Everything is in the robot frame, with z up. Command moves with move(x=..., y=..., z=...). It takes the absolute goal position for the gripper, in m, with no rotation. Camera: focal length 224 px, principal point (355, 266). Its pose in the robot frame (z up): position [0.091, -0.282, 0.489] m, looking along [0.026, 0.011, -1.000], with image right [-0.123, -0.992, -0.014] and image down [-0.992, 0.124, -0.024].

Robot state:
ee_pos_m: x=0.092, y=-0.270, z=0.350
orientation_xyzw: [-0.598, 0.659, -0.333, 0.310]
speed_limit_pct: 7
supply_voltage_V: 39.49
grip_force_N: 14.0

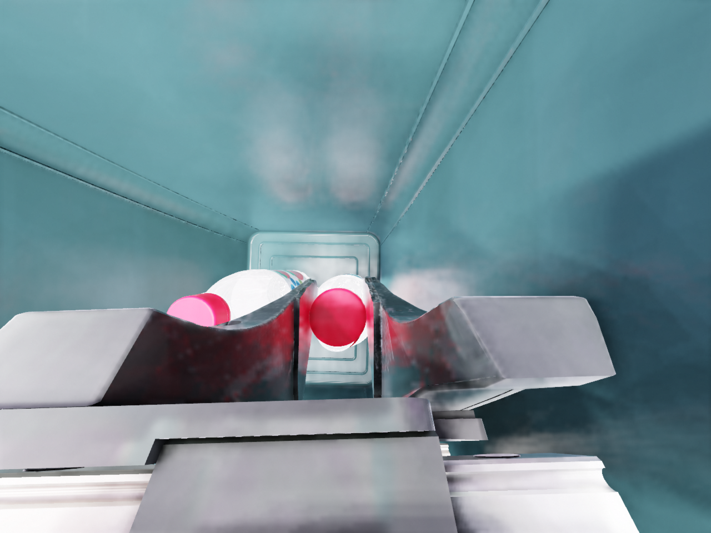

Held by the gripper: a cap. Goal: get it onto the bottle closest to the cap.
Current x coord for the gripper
0.092
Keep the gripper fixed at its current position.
move(x=0.092, y=-0.270, z=0.350)
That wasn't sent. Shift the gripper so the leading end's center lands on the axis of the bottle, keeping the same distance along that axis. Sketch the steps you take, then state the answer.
Now at x=0.092, y=-0.270, z=0.350
Move by x=-0.010, y=0.003, z=0.000
x: 0.092 - 0.010 = 0.082
y: -0.270 + 0.003 = -0.267
z: 0.350 + 0.000 = 0.350
=> move(x=0.082, y=-0.267, z=0.350)
